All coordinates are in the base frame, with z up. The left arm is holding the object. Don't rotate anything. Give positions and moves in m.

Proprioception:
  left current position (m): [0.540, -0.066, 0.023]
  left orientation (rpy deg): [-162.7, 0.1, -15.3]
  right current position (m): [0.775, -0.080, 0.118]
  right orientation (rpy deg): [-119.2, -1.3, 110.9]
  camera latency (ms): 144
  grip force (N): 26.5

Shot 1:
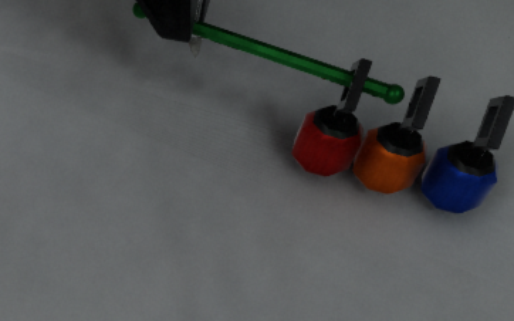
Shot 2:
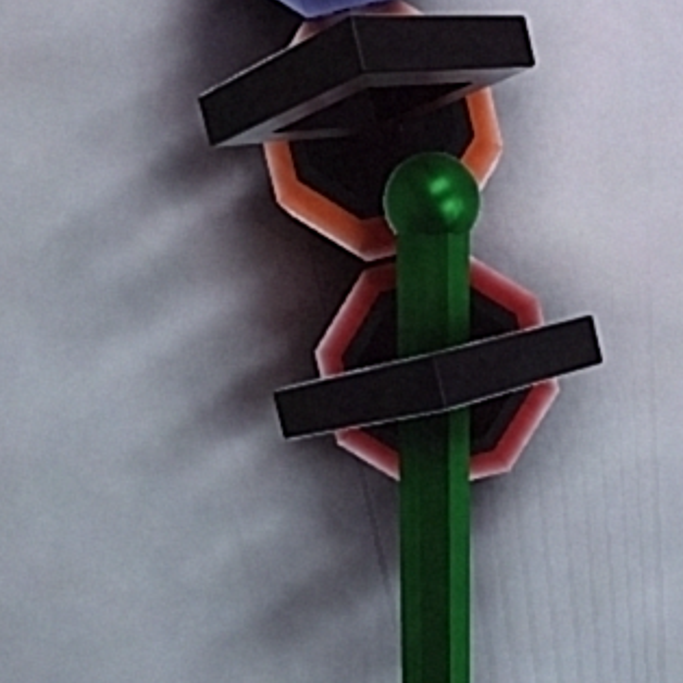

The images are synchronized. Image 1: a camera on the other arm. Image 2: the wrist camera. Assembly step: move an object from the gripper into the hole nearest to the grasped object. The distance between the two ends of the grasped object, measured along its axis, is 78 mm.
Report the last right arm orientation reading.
[-119.2, -1.3, 110.9]
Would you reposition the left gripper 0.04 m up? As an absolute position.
[0.540, -0.066, 0.063]
